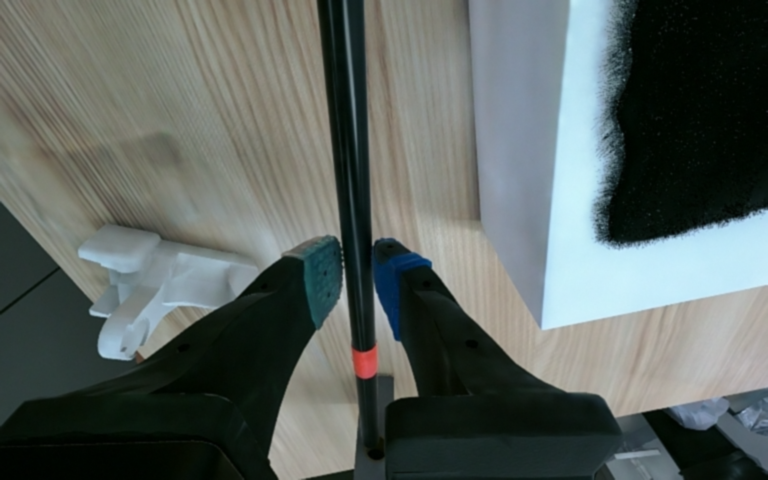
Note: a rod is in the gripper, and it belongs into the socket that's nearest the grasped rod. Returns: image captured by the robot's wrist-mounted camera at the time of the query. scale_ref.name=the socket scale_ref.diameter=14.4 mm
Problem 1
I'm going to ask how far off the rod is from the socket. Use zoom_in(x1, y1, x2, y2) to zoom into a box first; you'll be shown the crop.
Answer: zoom_in(320, 380, 420, 480)
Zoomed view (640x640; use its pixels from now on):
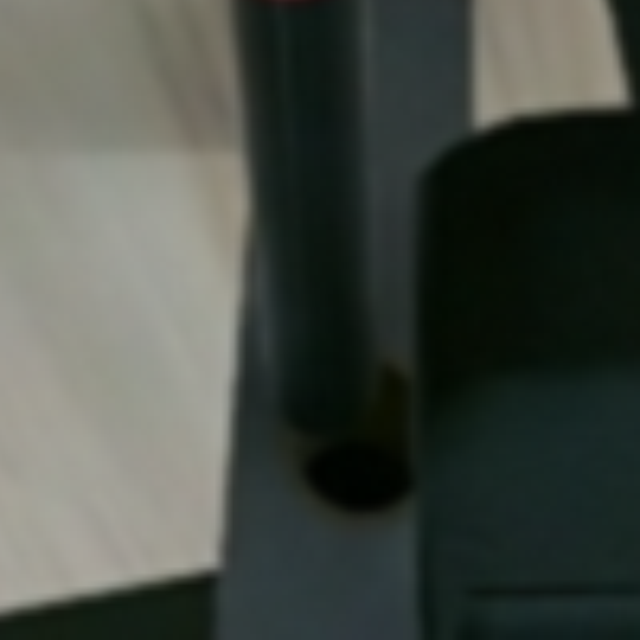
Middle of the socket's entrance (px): (363, 434)
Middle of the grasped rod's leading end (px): (324, 381)
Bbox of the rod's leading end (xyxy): [268, 322, 380, 443]
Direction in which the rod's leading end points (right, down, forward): [0.01, 0.82, 0.57]
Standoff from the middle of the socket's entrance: 2 mm
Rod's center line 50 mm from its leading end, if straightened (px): (347, 80)
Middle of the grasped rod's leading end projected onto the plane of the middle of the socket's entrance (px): (323, 394)
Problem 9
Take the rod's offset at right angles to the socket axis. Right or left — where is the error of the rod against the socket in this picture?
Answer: Left
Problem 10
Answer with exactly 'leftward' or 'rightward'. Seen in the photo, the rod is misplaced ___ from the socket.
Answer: leftward
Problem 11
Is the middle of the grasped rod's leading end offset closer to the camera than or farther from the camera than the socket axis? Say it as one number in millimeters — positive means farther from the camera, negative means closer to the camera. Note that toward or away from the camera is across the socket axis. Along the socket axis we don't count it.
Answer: 3
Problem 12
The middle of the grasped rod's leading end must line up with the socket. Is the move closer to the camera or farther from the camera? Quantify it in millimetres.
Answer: Closer, 3 mm
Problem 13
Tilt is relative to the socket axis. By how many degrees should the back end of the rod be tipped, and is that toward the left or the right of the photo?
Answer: 3.7°, toward the right.
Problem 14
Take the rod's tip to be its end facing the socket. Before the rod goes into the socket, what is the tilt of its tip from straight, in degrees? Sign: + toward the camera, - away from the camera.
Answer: -4.3°
